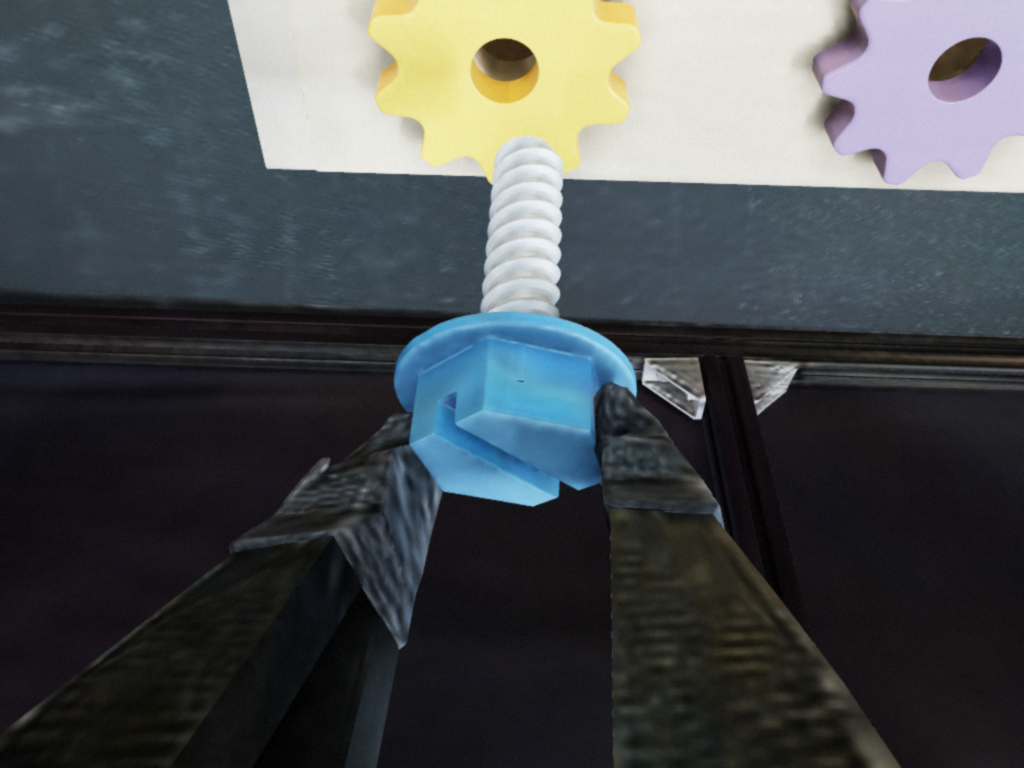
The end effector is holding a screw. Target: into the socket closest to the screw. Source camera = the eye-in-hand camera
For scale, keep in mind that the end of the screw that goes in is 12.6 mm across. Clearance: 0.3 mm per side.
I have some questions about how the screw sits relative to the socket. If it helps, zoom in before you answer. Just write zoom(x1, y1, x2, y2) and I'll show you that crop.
zoom(160, 0, 680, 520)
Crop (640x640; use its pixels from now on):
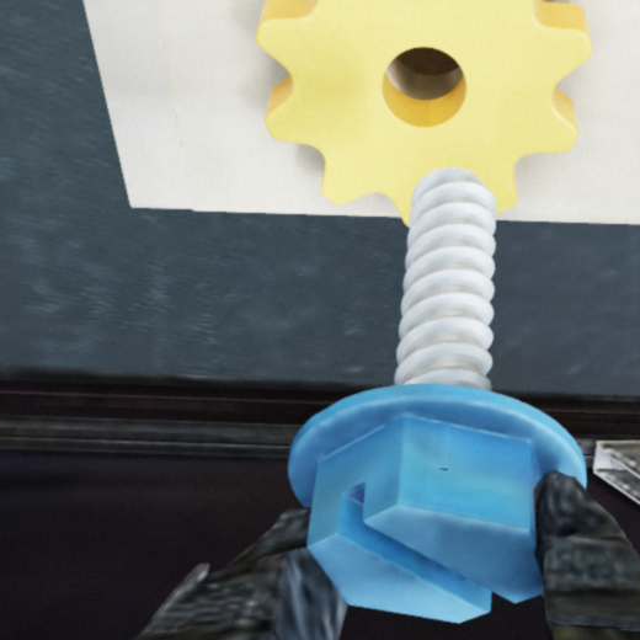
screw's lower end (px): (449, 197)
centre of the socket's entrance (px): (424, 88)
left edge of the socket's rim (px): (381, 88)
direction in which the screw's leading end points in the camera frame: [0.05, -0.84, 0.54]
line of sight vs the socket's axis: 27°
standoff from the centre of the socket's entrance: 28.9 mm
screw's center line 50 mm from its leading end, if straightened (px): (449, 458)
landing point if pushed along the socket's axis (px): (449, 95)

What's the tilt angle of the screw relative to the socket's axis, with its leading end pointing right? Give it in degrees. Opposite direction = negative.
2

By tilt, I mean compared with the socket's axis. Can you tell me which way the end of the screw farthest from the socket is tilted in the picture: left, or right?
Left

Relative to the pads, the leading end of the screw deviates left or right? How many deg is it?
0°

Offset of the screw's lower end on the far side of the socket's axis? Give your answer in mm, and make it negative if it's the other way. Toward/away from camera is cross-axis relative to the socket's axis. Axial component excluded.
1.1

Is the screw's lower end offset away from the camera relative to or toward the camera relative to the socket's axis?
away

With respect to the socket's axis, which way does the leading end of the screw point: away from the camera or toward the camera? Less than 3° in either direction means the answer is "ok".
toward

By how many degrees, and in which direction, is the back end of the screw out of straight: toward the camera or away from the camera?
9°, away from the camera

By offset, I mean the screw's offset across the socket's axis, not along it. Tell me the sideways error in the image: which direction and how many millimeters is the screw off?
Right, 4.1 mm

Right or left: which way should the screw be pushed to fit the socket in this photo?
It should be pushed to the left.
